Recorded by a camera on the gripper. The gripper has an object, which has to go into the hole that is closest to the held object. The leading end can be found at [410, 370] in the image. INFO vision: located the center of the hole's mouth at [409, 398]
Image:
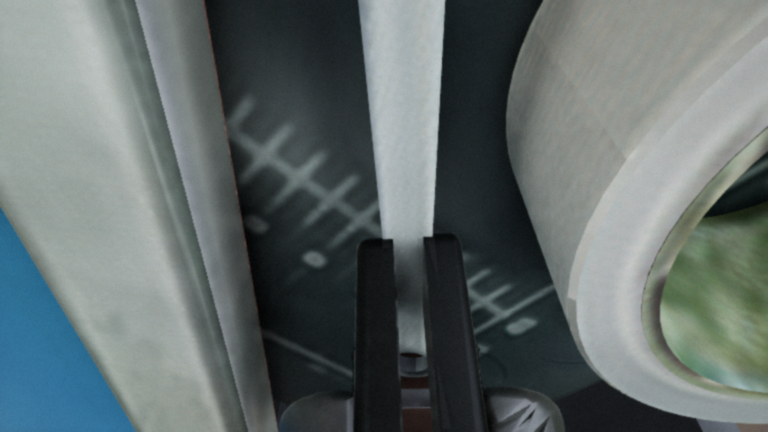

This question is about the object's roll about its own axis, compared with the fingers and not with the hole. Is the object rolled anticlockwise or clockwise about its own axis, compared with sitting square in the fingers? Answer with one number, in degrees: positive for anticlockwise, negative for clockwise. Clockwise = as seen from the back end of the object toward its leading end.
-6
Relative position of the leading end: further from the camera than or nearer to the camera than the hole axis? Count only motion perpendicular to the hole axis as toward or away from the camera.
further
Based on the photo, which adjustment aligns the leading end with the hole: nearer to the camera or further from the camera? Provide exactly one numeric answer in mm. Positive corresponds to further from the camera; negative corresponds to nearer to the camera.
-6.8
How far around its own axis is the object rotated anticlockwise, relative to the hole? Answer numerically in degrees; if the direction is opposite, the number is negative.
-6
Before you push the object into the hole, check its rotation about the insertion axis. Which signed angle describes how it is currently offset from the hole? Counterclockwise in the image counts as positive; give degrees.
-6°
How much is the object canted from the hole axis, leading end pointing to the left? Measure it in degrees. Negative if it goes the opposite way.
0
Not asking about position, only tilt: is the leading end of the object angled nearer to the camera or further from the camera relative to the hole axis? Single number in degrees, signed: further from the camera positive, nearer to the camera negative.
+6
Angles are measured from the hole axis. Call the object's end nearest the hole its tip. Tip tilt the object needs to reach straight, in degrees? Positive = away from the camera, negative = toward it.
-6°
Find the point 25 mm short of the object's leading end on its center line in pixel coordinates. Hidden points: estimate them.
[409, 319]
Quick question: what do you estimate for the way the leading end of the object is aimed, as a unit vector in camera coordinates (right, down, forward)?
[0.05, 0.70, 0.71]
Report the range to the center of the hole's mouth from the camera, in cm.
13.0 cm
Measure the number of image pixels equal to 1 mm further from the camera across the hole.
3.6
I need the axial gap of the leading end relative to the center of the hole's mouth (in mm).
2.4
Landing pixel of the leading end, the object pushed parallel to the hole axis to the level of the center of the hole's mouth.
[410, 374]
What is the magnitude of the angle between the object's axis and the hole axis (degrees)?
6
